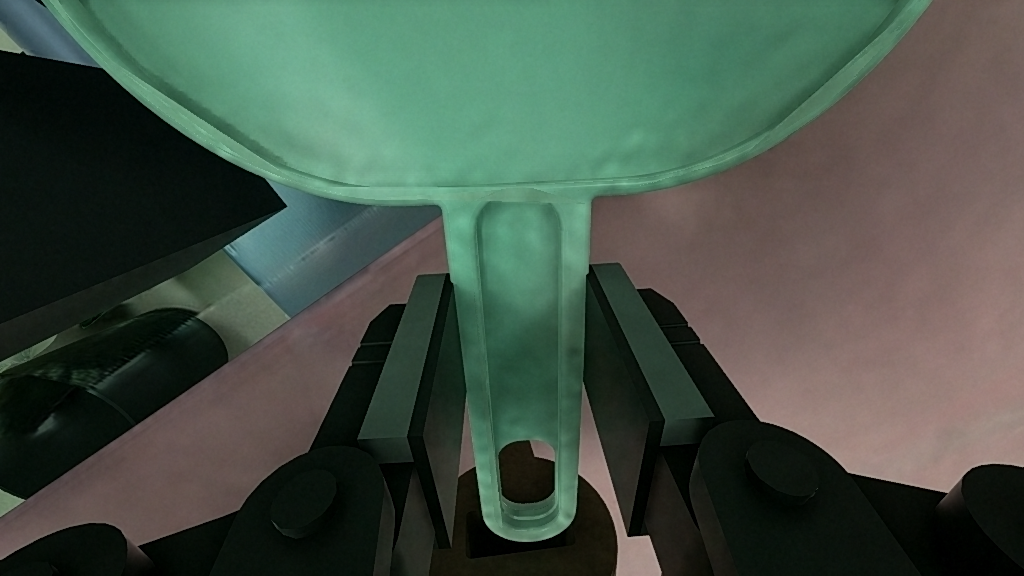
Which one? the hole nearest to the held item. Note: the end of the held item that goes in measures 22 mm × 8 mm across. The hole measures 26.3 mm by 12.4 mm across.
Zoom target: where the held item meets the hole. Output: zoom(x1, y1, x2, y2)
zoom(310, 156, 730, 576)
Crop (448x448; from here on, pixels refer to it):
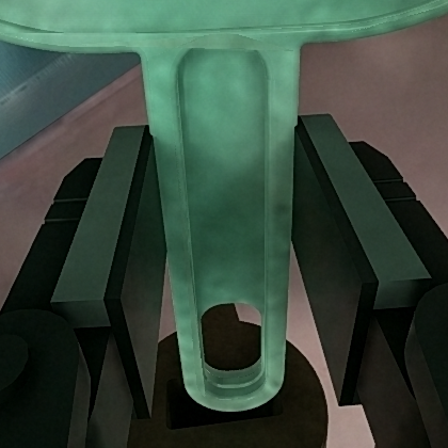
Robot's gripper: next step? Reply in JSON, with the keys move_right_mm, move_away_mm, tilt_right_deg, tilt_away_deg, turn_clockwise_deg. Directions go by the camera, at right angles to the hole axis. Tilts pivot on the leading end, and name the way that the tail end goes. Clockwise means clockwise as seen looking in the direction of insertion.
{"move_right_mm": -2.7, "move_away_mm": 2.2, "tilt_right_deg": 0, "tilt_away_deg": 1, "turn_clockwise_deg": -4}
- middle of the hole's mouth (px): (222, 396)
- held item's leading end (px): (234, 397)
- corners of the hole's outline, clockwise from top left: (166, 379), (272, 366), (284, 414), (165, 430)
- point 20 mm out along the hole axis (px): (219, 330)
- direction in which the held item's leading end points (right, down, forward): [0.05, 0.92, 0.39]
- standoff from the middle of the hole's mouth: 2 mm
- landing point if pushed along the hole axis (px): (234, 405)
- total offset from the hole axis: 3 mm
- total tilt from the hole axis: 1°
